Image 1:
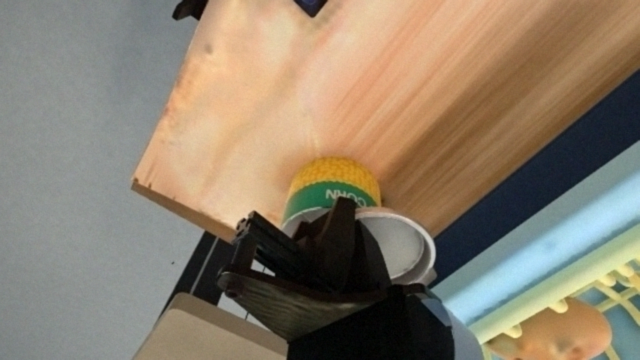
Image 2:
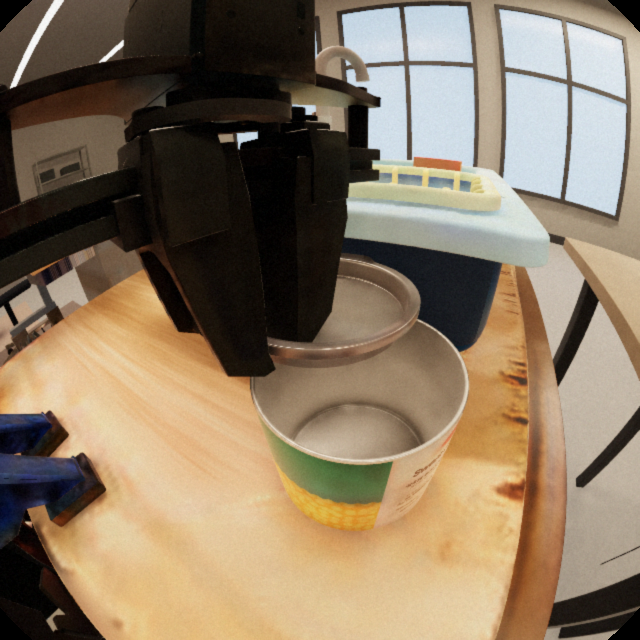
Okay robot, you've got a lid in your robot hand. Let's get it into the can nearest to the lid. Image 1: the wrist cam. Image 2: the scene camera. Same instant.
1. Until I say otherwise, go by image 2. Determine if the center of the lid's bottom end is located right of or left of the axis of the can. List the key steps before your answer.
Leading end at (319, 313), can at (360, 364)
Gap along the axis ≈ 3.4 mm
Pushed straight in, it lands at (320, 322)
Its miss has a component of 38.1 px left
Scale that way ≈ 3.35 px/mm
Offset = 38.1 / 3.35 = 11.4 mm
So: left

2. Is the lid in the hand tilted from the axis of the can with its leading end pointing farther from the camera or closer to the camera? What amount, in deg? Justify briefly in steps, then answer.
If it were straight, the lid would be seen about 58° from end-on
It's seen about 60° from end-on
Its back end leans 60 - 58 = 2° farther from the camera, so its leading end points closer to the camera
So: closer, 2°

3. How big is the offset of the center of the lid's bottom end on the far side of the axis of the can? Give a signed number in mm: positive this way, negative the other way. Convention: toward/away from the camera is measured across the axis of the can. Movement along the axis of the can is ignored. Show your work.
Image 2: leading end at (319, 313), can at (360, 364)
Image 1: leading end at (371, 245), can at (329, 250)
Let g be the gap along the axis, d the offset away from image 2's camera, and s the offset to the right in image 2
s ≈ -11.4 mm
In image 2 it looks 16.1 mm out along the axis: 0.74 g + 0.67 d + 0.06 s = 16.1
In image 1 it looks 22.1 mm across the axis (right is positive): 1.0 d - 0.08 s = 22.1
Solving: g = 3.5 mm, d = 21.2 mm
So: 21.2
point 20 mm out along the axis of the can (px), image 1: (326, 278)
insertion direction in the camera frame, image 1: [0.09, -0.55, 0.83]
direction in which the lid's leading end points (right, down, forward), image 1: [0.06, -0.59, 0.81]
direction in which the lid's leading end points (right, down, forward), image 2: [0.02, 0.85, 0.52]
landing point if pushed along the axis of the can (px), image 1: (371, 241)

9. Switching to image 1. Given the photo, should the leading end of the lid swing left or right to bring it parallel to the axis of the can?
right

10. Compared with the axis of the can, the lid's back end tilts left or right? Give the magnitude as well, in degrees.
right, 2°
